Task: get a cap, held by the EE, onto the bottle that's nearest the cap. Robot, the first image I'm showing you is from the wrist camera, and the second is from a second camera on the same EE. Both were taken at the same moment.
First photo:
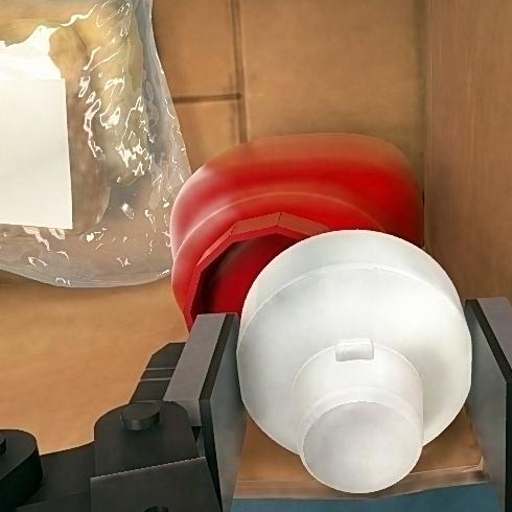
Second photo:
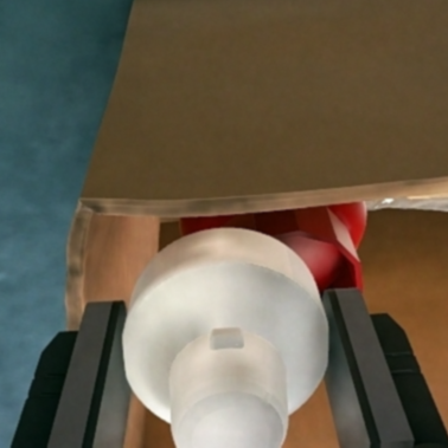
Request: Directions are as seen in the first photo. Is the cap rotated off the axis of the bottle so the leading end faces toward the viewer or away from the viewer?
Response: Toward
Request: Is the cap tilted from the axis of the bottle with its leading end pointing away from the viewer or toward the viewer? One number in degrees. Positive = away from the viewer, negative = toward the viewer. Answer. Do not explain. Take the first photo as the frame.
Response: -11
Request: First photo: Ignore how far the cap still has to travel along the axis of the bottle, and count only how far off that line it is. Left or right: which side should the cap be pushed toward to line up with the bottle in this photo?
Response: left
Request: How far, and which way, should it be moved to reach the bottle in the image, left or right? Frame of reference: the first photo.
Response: 15.0 mm left
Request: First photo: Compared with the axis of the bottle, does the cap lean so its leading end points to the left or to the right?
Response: Left
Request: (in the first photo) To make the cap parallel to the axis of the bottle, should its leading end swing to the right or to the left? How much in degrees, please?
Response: Right, 4°
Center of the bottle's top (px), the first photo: [274, 315]
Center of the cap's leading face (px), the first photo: [351, 329]
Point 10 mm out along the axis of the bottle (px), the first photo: [270, 332]
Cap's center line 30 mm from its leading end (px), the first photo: [359, 426]
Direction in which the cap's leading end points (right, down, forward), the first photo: [-0.01, -0.48, 0.88]
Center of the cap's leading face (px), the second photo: [225, 311]
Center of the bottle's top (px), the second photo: [288, 292]
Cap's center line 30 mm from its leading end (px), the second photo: [229, 410]
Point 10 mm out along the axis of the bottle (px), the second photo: [295, 324]
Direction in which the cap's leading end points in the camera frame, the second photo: [-0.08, -0.34, 0.94]
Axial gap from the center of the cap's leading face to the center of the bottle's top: 0.0062 m
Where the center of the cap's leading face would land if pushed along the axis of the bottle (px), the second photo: [224, 292]
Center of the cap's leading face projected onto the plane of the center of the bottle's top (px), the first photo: [351, 319]
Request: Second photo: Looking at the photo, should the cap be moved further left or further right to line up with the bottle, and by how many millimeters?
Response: Further right, 14.7 mm
